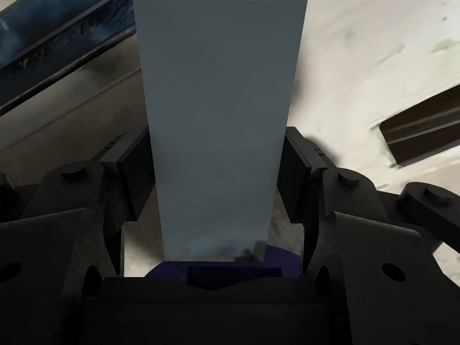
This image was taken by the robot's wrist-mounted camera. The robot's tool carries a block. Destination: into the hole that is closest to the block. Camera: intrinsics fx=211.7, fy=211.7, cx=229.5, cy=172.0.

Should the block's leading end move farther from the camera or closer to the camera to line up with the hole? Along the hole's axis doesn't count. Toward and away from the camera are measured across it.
Closer
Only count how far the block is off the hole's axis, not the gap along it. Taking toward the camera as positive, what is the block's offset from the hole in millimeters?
-6 mm
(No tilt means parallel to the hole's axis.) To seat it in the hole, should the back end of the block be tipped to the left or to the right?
left
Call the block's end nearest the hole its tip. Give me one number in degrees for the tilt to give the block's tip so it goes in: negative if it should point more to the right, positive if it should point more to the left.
-4°
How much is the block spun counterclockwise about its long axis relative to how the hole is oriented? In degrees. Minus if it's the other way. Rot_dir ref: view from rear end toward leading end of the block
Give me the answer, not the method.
8
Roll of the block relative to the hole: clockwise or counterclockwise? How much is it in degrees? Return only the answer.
8° counterclockwise
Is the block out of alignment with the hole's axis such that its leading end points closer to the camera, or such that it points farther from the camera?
Farther
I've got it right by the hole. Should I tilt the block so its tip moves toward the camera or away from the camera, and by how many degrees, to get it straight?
Tip toward the camera, 23°
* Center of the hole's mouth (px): [231, 277]
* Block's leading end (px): [215, 247]
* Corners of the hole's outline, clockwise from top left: [188, 266], [280, 267], [287, 293], [173, 290]
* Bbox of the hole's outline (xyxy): [173, 266, 287, 293]
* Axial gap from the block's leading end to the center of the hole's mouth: 14 mm
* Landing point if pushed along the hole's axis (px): [216, 272]
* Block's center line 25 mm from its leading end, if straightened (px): [213, 203]
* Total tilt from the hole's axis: 23°
